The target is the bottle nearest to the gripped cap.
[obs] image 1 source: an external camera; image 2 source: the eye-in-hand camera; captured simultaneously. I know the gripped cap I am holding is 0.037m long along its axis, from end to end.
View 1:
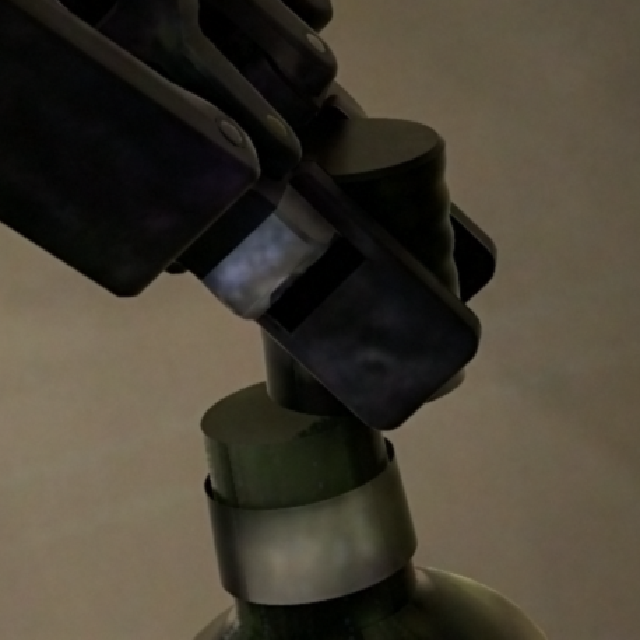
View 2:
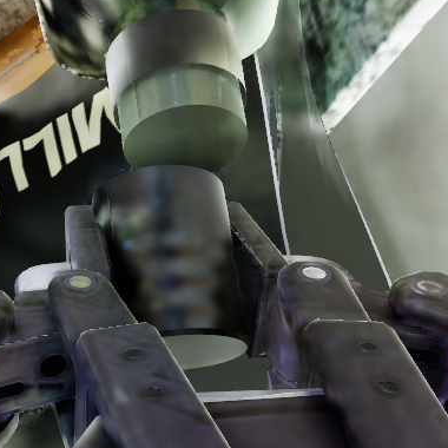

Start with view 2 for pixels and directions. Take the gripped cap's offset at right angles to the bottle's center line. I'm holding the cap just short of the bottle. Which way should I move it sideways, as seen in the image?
Right.
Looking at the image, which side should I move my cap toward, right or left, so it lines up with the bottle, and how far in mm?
Right, 8 mm
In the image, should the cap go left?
No
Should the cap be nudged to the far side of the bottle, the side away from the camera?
No
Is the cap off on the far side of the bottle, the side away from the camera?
Yes
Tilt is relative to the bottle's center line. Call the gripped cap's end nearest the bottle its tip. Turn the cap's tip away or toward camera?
away
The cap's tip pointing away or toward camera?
toward
